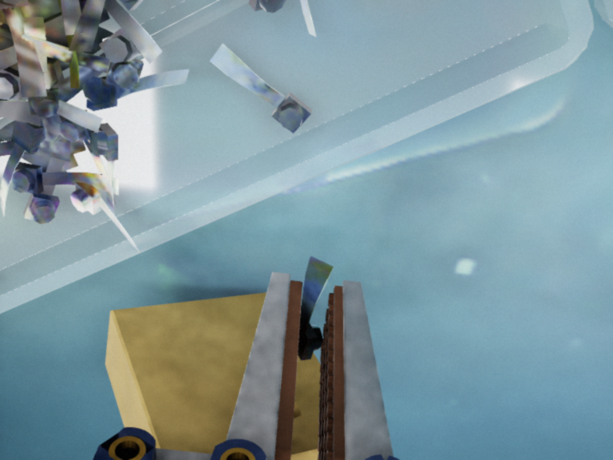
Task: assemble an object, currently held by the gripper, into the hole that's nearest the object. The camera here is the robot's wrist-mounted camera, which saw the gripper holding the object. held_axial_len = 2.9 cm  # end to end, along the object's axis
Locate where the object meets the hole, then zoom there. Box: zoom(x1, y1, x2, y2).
zoom(180, 230, 410, 460)
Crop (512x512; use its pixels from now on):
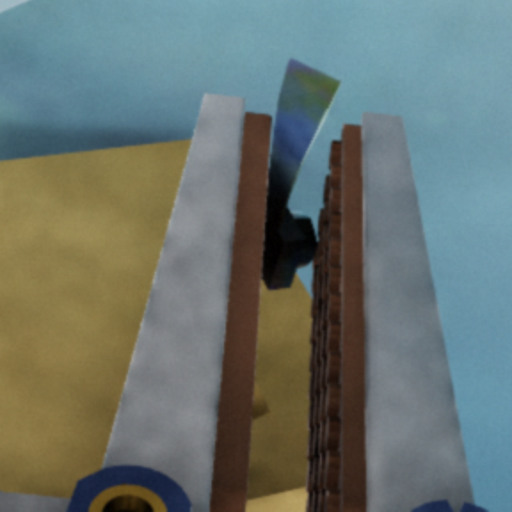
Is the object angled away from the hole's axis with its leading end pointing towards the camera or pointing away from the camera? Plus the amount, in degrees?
Away, 2°
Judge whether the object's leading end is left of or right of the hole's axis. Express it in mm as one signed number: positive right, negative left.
3.6
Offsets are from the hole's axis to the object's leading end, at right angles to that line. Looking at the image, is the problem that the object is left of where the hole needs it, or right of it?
It's right of it.
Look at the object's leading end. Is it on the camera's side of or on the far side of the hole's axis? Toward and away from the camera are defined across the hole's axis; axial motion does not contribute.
Far side
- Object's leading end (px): (276, 265)
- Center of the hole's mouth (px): (208, 386)
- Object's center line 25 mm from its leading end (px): (326, 97)
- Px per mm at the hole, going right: 8.5
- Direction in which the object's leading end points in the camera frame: [-0.21, 0.80, 0.56]
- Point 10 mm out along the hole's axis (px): (225, 325)
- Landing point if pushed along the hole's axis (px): (246, 366)
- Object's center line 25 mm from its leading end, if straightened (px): (326, 92)
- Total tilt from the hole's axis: 2°
